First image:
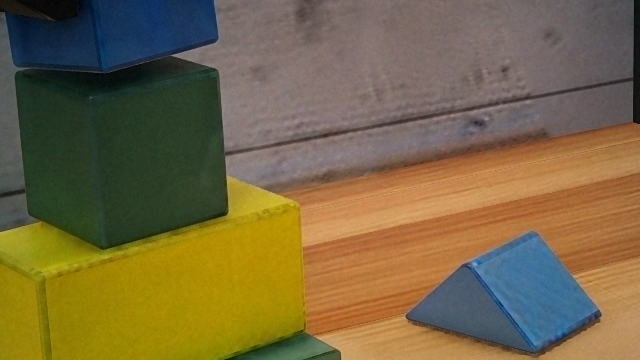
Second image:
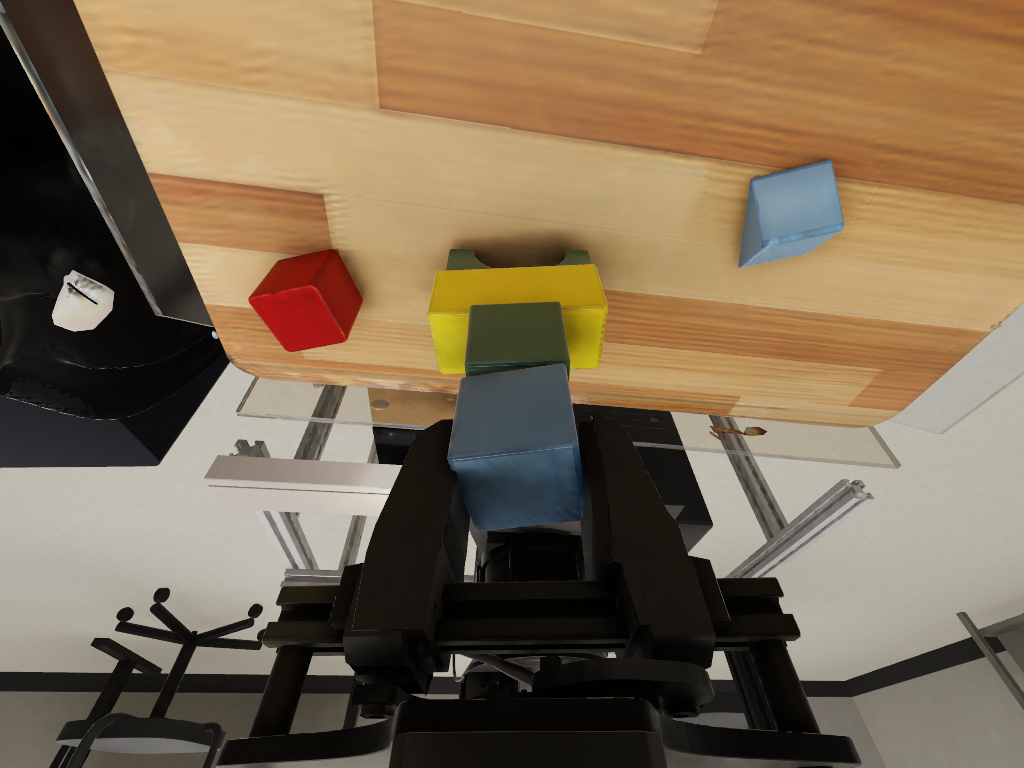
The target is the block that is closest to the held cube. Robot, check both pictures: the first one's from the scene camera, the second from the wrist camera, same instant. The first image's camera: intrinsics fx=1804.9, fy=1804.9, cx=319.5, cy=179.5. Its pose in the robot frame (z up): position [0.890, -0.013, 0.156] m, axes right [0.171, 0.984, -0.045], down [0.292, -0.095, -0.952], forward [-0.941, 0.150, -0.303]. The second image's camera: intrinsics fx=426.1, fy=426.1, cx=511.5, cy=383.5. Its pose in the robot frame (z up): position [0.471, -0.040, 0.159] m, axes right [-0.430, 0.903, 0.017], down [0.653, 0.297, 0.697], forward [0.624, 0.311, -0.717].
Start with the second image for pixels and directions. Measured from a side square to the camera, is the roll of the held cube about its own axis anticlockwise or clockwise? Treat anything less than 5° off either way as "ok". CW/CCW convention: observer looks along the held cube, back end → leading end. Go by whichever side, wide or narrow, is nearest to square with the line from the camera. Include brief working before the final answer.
Across its leading end, its midline runs from (471, 414) to (570, 401)
Square to the camera, that would run from (470, 408) to (570, 407)
So it's rolled about 9° anticlockwise
=> anticlockwise
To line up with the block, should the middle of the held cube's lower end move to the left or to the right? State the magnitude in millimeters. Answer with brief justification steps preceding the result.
Leading end at (520, 408), block at (518, 400)
Gap along the axis ≈ 2.6 mm
Pushed straight on, it lands at (519, 401)
Its miss has a component of 0.9 px to the right
Scale that way ≈ 3.41 px/mm
Offset = 0.9 / 3.41 = 0.3 mm
=> left, 0.3 mm
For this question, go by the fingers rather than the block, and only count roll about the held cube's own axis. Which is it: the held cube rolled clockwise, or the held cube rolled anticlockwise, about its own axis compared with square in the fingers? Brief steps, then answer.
Across its leading end, its midline runs from (471, 414) to (570, 401)
Square in the fingers, that would run from (470, 409) to (570, 406)
So it's rolled about 7° anticlockwise
=> anticlockwise
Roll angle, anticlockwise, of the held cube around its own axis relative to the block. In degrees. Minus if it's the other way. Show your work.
Across its leading end, its midline runs from (471, 414) to (570, 401)
Matched to the block, that would run from (470, 409) to (570, 406)
So it's rolled about 8° anticlockwise
=> 8
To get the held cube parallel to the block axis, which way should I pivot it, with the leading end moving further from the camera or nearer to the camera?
nearer
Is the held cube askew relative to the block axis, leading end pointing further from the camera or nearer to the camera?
further
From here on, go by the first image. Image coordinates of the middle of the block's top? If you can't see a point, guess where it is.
(115, 69)
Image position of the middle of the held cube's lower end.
(116, 55)
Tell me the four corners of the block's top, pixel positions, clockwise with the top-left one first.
(10, 70), (139, 43), (222, 67), (88, 97)
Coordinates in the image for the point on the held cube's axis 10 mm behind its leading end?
(108, 4)
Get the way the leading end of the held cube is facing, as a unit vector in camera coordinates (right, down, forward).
[0.12, 0.96, 0.23]
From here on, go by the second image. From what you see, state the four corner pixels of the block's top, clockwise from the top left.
(463, 365), (572, 360), (566, 430), (474, 434)
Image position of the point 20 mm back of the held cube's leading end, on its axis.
(520, 460)
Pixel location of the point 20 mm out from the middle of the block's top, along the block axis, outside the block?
(521, 456)
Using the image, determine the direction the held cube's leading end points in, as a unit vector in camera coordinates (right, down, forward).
[0.01, -0.62, 0.78]
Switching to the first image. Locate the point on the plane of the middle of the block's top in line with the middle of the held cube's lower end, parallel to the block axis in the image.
(117, 69)
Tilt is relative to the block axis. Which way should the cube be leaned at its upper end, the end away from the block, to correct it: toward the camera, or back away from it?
Toward the camera
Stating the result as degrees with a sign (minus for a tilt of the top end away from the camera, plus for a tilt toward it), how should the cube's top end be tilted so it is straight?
+5°
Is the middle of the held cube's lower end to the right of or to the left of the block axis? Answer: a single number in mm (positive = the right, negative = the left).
0.4
